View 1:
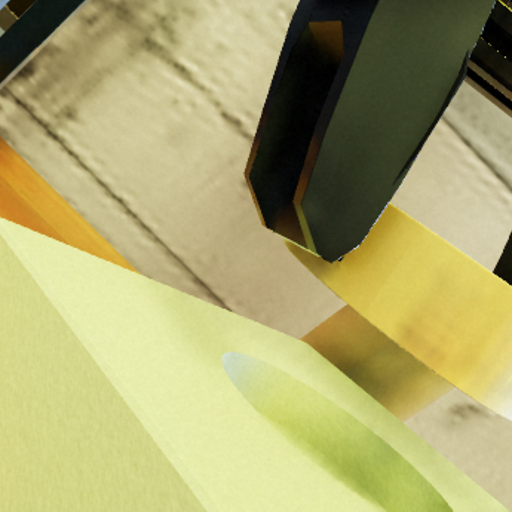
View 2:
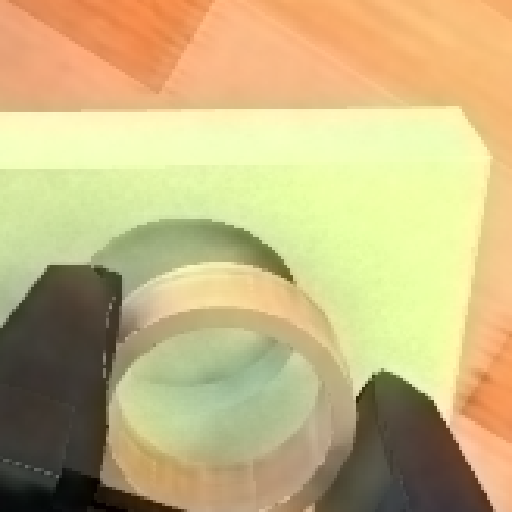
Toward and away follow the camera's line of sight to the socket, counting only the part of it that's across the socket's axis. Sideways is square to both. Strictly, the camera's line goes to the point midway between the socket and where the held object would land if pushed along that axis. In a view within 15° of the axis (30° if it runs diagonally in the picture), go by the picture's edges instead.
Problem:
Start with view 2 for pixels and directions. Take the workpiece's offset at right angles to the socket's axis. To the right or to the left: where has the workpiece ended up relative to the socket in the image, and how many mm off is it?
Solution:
To the right, 4.8 mm
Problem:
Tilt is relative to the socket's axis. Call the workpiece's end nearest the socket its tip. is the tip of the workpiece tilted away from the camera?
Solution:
yes
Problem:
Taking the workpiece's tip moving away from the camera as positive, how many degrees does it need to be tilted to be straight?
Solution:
-6°
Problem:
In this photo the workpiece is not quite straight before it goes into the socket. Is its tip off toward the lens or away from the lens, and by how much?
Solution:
Away from the lens, 6°
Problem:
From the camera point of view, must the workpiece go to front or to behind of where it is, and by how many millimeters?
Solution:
To behind, 2.0 mm
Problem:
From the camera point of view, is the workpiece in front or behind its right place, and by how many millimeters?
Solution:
In front, 2.0 mm
